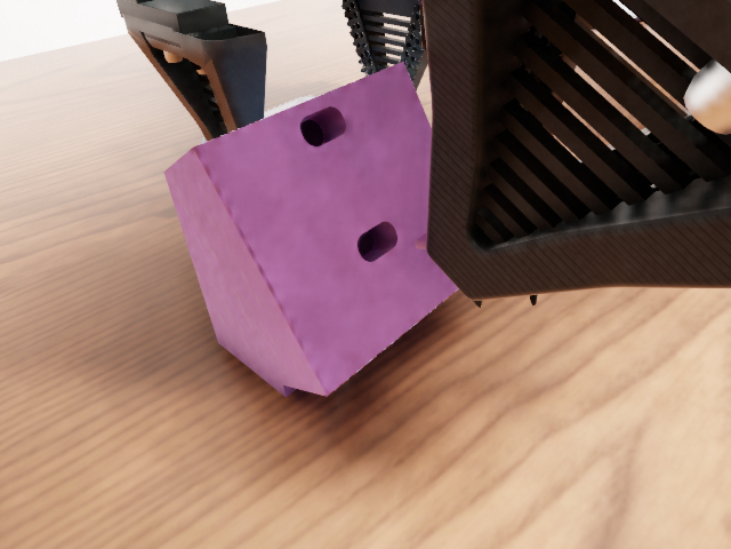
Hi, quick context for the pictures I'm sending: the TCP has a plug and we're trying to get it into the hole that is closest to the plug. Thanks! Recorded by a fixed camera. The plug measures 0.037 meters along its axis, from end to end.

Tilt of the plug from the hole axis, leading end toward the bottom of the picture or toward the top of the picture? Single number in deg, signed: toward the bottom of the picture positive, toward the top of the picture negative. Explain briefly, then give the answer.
Leading end at x=426, y=237
10 mm back along its center line: x=460, y=242
If it were straight, that would be at x=456, y=232
The difference has a component of 11.0 px toward the bottom of the picture
At about 4.6 px/mm, that's 11.0 / 4.6 = 2.4 mm
Its rear end leans asin(2.4 / 10) = 14° that way, so its leading end points toward the top of the picture
Answer: -14
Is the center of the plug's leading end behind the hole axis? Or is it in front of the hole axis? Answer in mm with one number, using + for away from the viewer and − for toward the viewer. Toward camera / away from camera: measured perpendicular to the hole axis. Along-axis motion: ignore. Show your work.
Leading end at x=426, y=237, hole at x=378, y=241
Gap along the axis ≈ 15.2 mm
Pushed straight in, it lands at x=386, y=244
Its miss has a component of 7.9 px away from the viewer
Scale that way ≈ 3.13 px/mm
Offset = 7.9 / 3.13 = 2.5 mm
Answer: 2.5
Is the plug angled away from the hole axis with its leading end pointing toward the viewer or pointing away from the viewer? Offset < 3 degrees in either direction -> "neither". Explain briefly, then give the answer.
Leading end at x=426, y=237
10 mm back along its center line: x=460, y=242
If it were straight, that would be at x=456, y=232
The difference has a component of 2.7 px away from the viewer
At about 3.28 px/mm, that's 2.7 / 3.28 = 0.8 mm
Its rear end leans asin(0.8 / 10) = 5° that way, so its leading end points toward the viewer
Answer: toward
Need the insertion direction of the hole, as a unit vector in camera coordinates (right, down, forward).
[-0.57, 0.06, 0.82]
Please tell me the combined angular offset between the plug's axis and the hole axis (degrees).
15
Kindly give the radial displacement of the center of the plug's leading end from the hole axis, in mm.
2.7
